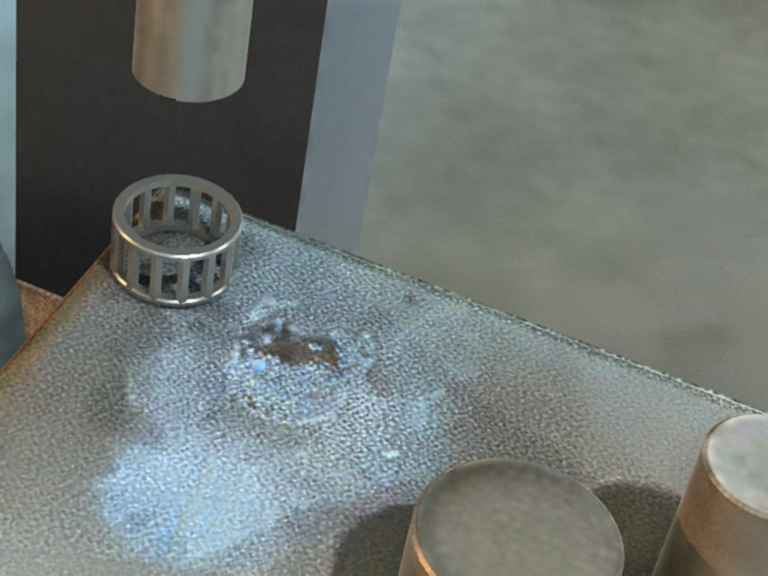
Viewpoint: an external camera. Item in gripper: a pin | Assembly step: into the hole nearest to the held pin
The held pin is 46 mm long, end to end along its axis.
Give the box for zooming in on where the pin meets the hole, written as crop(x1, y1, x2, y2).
crop(0, 0, 390, 390)
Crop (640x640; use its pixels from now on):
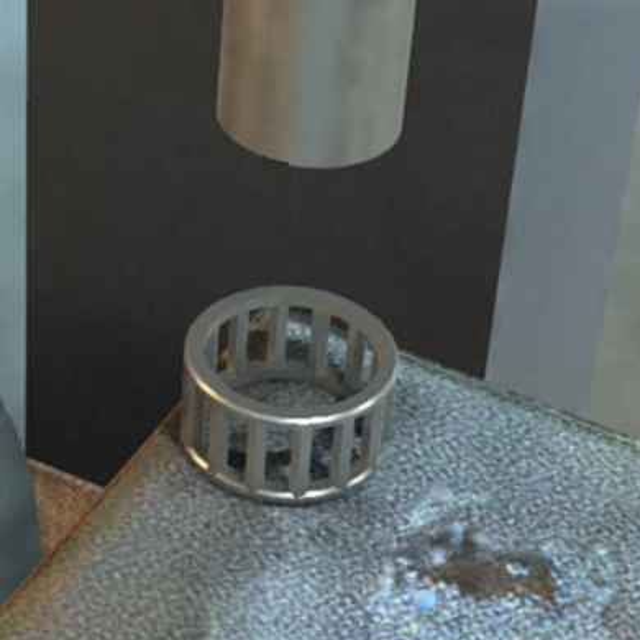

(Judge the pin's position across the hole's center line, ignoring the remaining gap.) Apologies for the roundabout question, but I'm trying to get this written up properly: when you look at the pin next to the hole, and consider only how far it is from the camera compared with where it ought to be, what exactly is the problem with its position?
It's too close to the camera

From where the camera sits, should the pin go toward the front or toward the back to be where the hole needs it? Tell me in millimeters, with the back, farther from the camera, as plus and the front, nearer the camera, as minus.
+2.2 mm

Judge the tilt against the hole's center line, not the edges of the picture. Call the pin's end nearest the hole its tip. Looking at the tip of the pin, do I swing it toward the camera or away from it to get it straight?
Away

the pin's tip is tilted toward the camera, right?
yes

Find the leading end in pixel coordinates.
[309, 122]

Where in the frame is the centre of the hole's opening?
[292, 351]

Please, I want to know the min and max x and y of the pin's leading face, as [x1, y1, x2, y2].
[216, 75, 400, 171]

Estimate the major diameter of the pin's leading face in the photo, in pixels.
185 px

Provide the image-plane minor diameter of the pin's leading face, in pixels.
94 px

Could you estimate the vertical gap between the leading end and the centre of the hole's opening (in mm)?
33.8 mm

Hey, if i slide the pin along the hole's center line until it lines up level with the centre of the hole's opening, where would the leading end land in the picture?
[289, 362]

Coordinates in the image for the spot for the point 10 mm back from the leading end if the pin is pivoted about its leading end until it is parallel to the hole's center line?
[315, 44]

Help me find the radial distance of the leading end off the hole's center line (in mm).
2.2 mm
